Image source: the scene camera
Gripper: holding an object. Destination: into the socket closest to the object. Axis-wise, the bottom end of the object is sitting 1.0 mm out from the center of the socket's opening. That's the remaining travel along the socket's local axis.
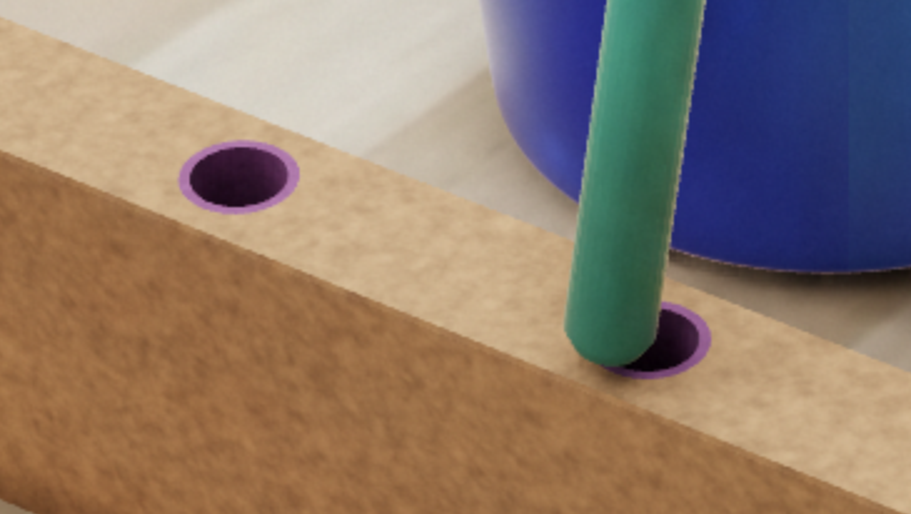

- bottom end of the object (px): (607, 345)
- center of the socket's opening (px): (648, 339)
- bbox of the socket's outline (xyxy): [597, 307, 699, 371]
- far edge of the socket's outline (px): (647, 307)
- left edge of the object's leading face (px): (561, 341)
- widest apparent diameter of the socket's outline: 102 px
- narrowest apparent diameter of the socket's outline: 64 px
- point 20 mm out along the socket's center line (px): (642, 136)
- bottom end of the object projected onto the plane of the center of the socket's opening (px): (607, 354)
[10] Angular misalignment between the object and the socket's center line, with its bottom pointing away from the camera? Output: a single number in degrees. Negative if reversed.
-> -3
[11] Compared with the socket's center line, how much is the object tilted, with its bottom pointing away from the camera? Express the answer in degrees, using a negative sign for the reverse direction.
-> -3
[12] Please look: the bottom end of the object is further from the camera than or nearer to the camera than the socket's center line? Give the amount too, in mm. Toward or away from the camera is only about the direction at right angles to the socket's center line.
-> nearer, 1.8 mm
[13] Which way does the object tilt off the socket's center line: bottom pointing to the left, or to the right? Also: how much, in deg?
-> left, 8°
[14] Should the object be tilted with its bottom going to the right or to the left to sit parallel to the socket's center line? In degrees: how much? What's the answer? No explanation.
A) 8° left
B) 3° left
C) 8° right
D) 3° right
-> C
